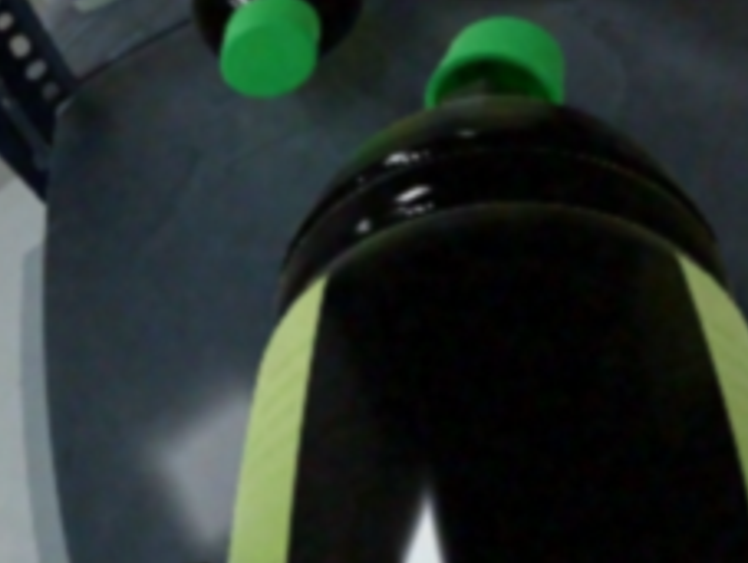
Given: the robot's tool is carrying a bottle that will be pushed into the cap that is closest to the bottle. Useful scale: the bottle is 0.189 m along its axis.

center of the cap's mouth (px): x=492, y=106
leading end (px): x=488, y=125
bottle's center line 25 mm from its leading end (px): x=493, y=182
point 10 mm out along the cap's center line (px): x=486, y=128
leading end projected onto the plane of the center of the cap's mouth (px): x=492, y=112
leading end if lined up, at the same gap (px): x=488, y=120
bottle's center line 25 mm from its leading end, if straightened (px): x=469, y=191
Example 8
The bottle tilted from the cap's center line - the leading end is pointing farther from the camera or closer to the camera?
farther
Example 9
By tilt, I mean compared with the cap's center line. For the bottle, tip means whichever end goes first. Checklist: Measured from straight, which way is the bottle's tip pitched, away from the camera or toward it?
The tip is pitched 7° away from the camera.
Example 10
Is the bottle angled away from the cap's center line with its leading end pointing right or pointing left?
left
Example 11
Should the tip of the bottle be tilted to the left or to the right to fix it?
The tip should be tilted to the right.
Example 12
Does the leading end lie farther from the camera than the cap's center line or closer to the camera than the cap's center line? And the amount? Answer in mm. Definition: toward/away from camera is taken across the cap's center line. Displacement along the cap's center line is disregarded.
1.5 mm farther
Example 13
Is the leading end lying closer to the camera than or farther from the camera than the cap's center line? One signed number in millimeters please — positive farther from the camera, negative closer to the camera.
1.5
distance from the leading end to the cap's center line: 1.6 mm
